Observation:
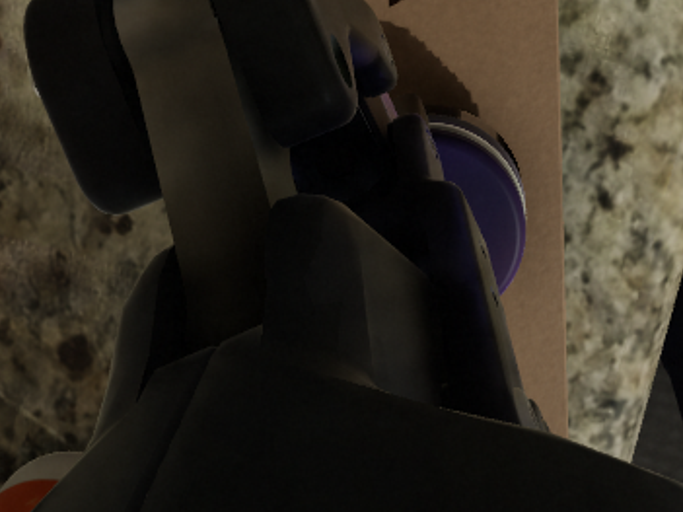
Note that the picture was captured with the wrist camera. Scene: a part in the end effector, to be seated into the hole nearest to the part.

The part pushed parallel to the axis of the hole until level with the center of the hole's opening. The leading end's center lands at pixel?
(440, 178)

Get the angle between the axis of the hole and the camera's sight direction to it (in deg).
23

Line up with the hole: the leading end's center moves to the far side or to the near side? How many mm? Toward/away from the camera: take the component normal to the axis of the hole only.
2.9 mm to the far side

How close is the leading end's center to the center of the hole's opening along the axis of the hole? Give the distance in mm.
14.2 mm

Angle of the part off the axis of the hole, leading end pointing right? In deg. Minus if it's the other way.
0

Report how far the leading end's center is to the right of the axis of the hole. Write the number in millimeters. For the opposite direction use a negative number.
+0.3

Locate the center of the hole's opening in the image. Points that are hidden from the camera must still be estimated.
(436, 189)

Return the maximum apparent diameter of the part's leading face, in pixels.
183

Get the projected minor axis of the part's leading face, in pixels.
174

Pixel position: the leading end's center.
(434, 203)

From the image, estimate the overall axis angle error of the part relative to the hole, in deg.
1
